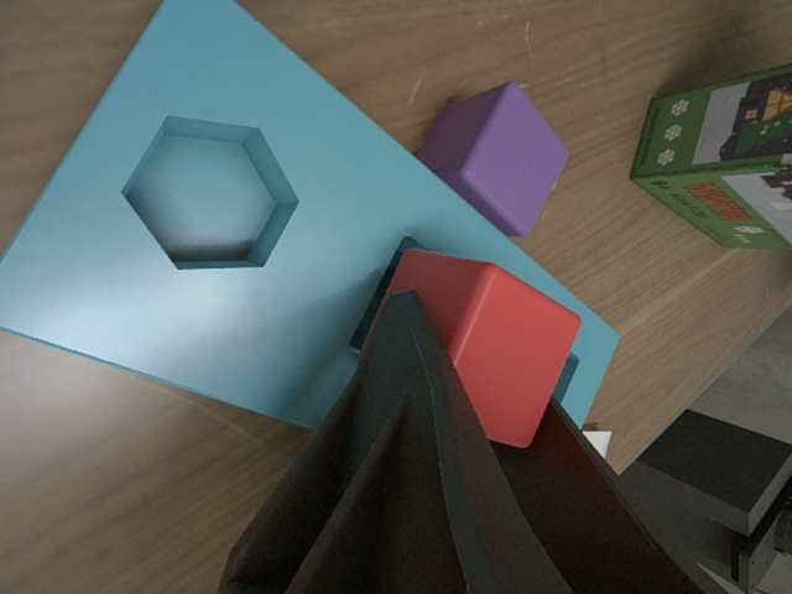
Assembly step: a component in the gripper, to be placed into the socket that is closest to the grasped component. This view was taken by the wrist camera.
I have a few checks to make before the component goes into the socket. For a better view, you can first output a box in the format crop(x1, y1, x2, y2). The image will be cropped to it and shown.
crop(290, 180, 560, 450)
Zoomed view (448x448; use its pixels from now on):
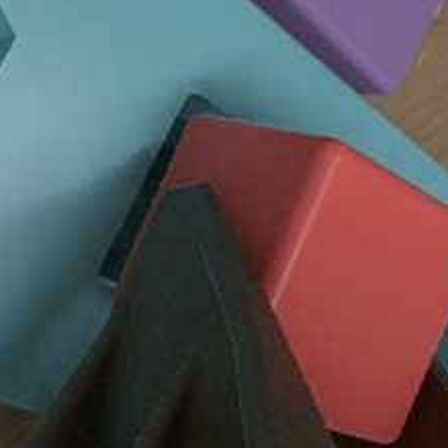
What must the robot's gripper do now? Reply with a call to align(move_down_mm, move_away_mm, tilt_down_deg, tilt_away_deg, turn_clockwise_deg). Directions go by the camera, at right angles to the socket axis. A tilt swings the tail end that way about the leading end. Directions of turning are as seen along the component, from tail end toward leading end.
align(-2.5, 0.0, -3, 1, 5)
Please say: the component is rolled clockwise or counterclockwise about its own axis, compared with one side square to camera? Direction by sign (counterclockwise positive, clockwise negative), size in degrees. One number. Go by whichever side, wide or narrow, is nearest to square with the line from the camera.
1
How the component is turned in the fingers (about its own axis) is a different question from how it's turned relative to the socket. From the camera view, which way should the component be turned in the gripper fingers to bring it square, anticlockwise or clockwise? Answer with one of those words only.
clockwise
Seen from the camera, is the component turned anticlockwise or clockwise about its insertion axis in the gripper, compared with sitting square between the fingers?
Anticlockwise
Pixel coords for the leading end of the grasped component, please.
(225, 241)
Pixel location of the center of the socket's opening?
(218, 226)
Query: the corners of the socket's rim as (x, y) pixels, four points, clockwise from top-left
(190, 88), (322, 182), (243, 348), (93, 279)
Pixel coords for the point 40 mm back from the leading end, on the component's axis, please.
(364, 305)
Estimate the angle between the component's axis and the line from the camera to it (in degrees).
37°
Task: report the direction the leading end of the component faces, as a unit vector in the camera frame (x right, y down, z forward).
[-0.49, -0.19, 0.85]
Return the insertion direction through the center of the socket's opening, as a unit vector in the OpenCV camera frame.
[-0.52, -0.15, 0.84]
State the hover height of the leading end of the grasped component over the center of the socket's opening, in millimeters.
3.8 mm
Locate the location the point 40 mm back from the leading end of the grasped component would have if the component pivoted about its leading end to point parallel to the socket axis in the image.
(371, 293)
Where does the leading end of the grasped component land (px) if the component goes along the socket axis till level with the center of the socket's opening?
(214, 237)
